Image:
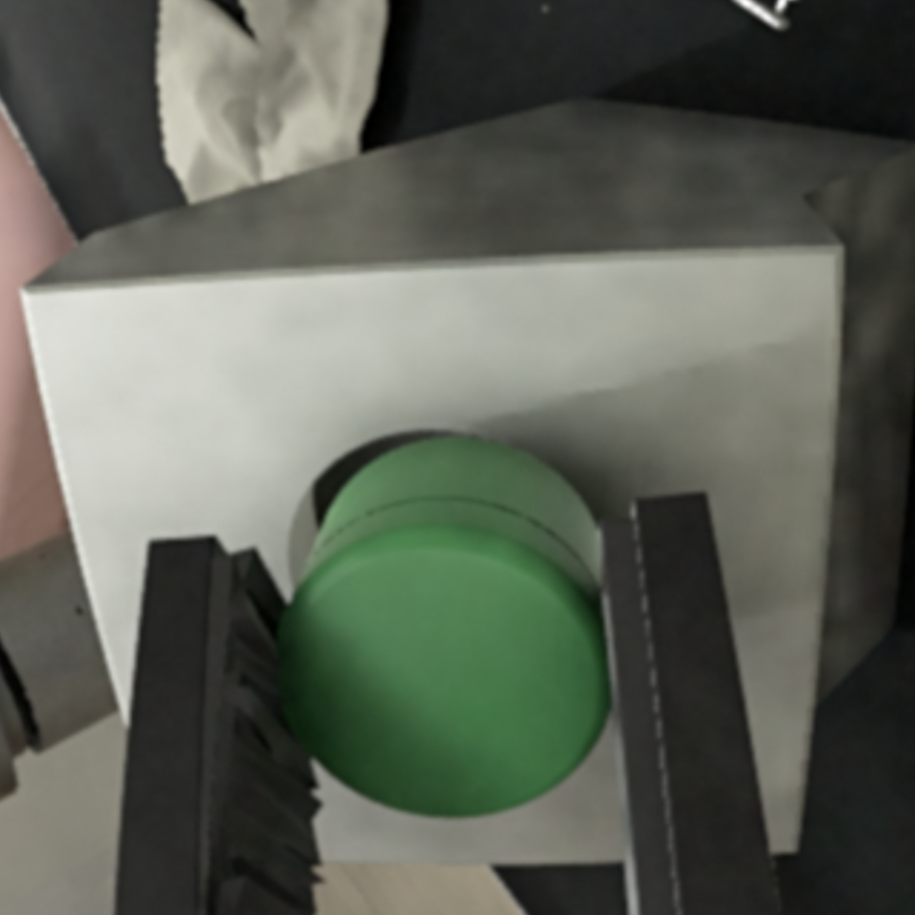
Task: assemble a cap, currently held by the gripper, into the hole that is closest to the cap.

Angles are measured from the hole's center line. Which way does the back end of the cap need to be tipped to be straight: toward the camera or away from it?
The back end needs to be tipped away from the camera.
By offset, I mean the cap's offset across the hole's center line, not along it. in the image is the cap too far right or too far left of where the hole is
too far right
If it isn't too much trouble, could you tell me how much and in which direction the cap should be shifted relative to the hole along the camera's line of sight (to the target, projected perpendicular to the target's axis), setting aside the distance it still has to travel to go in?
2.1 mm away from the camera
